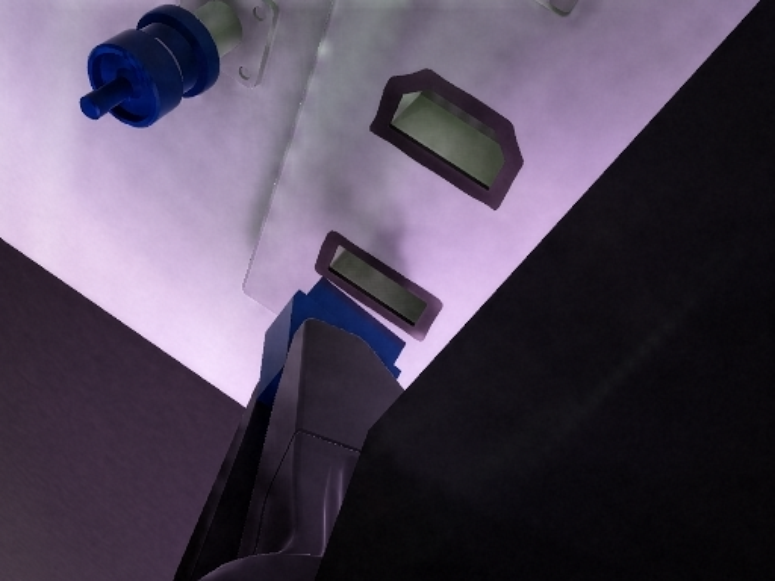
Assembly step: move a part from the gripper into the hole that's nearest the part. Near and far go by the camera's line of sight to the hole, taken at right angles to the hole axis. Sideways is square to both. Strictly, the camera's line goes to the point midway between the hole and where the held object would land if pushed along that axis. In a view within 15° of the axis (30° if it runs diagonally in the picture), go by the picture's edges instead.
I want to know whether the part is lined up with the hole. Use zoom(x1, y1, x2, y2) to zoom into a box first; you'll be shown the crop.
zoom(270, 150, 520, 400)
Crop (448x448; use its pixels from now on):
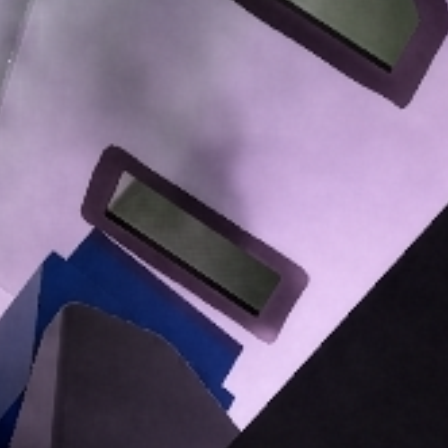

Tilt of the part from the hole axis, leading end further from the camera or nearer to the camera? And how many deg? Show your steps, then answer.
If it were straight, the part would be seen about 51° from end-on
It's seen about 34° from end-on
Its back end leans 51 - 34 = 17° nearer to the camera, so its leading end points further from the camera
Answer: Further, 17°

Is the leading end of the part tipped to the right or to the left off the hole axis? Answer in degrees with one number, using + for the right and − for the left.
-2

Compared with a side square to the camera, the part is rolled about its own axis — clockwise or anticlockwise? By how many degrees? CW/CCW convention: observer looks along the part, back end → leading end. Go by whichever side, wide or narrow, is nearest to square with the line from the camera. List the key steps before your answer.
Across its leading end, its midline runs from (77, 248) to (225, 368)
Square to the camera, that would run from (74, 252) to (228, 364)
So it's rolled about 3° clockwise
Answer: Clockwise, 3°

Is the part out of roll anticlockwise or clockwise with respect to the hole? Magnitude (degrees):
Clockwise, 9°

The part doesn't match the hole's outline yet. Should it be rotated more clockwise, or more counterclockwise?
It should be rotated more counterclockwise.

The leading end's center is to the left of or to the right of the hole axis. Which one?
Right

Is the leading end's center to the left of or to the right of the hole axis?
Right

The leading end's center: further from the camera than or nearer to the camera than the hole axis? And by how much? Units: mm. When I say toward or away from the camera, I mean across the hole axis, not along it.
Further, 0.2 mm

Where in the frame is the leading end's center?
(151, 308)

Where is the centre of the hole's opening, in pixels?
(190, 244)

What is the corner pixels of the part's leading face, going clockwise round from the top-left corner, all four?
(95, 226), (244, 347), (207, 388), (60, 270)

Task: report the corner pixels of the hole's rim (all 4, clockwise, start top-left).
(121, 168), (283, 276), (257, 319), (101, 214)

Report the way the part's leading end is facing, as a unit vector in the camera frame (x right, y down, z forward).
[0.30, -0.43, 0.85]

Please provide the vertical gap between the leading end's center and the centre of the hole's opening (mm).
9.5 mm

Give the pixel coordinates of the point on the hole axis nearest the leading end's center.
(145, 301)

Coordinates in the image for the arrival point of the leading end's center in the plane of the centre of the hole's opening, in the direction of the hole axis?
(197, 251)
